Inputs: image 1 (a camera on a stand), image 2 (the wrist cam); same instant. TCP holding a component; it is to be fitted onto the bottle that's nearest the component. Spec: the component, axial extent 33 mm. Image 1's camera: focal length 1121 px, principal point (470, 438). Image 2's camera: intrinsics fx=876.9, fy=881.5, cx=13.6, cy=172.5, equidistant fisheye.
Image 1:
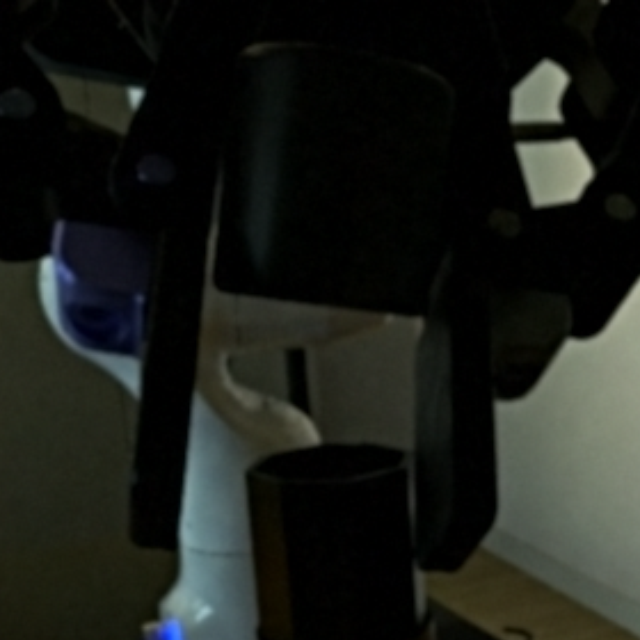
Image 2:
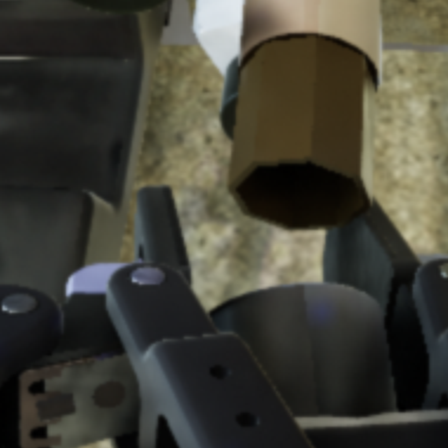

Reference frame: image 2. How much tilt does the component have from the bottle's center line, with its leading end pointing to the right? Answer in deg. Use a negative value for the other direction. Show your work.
Leading end at (287, 322)
10 mm back along its center line: (293, 380)
If it were straight, that would be at (280, 381)
The difference has a component of 13.0 px to the right
At about 6.32 px/mm, that's 13.0 / 6.32 = 2.1 mm
Its tail end leans asin(2.1 / 10) = 12° that way, so its leading end points to the left
Final answer: -12
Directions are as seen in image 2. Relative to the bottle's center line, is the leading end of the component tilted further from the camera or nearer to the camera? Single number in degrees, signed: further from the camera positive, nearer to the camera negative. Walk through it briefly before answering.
If it were straight, the component would be seen about 68° from end-on
It's seen about 67° from end-on
Its tail end leans 68 - 67 = 1° nearer to the camera, so its leading end points further from the camera
Final answer: 1
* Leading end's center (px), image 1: (320, 305)
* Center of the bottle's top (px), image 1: (332, 461)
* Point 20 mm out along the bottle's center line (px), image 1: (321, 326)
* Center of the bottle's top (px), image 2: (300, 196)
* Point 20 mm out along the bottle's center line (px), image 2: (289, 304)
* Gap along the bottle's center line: 23.1 mm
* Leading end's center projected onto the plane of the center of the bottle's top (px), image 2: (300, 197)
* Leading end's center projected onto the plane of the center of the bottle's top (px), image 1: (332, 461)
